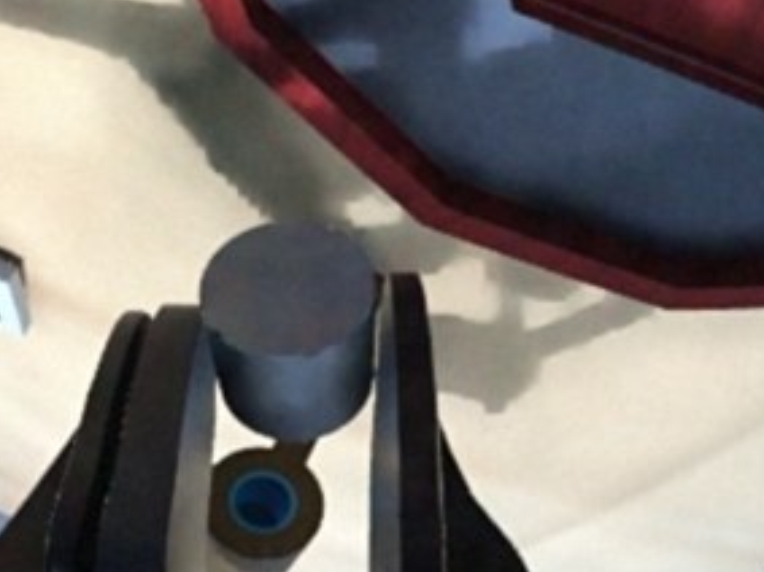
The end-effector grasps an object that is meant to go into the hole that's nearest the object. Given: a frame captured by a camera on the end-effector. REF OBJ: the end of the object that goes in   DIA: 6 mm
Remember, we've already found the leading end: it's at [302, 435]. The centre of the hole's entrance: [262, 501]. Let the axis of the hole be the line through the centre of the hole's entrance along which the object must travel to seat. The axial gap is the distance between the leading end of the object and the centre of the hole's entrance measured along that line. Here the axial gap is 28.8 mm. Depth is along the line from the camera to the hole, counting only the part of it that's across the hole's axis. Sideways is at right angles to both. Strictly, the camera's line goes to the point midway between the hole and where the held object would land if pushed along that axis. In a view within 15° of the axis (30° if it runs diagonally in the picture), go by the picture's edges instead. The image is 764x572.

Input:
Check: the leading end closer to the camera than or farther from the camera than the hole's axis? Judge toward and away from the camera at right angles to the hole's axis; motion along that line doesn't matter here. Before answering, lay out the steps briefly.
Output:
Leading end at [302, 435], hole at [262, 501]
Gap along the axis ≈ 28.8 mm
Pushed straight in, it lands at [273, 492]
Its miss has a component of 12.4 px farther from the camera
Scale that way ≈ 5.34 px/mm
Offset = 12.4 / 5.34 = 2.3 mm
Answer: farther
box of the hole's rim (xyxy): [234, 476, 291, 527]
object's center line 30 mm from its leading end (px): [290, 321]
